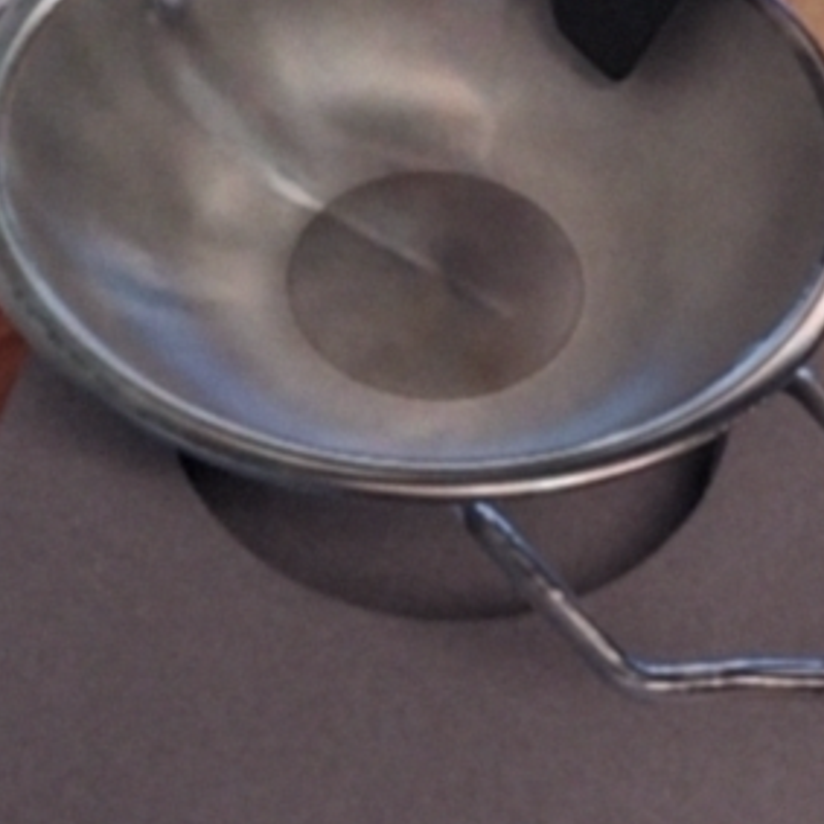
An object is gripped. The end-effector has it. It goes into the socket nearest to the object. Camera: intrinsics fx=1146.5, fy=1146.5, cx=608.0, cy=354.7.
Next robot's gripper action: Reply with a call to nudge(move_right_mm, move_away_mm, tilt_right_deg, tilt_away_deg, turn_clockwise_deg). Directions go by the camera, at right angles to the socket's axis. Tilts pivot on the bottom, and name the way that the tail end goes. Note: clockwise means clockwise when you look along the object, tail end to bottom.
nudge(3.8, -0.9, 0, -1, 0)
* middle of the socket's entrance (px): (459, 351)
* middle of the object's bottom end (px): (435, 280)
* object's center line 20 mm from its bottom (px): (440, 172)
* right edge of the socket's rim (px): (733, 371)
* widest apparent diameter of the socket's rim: 574 px
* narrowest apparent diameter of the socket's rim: 472 px
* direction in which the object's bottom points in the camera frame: [-0.15, 0.58, 0.80]
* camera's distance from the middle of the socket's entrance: 16.2 cm
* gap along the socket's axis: 14.7 mm
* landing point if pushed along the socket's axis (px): (432, 344)
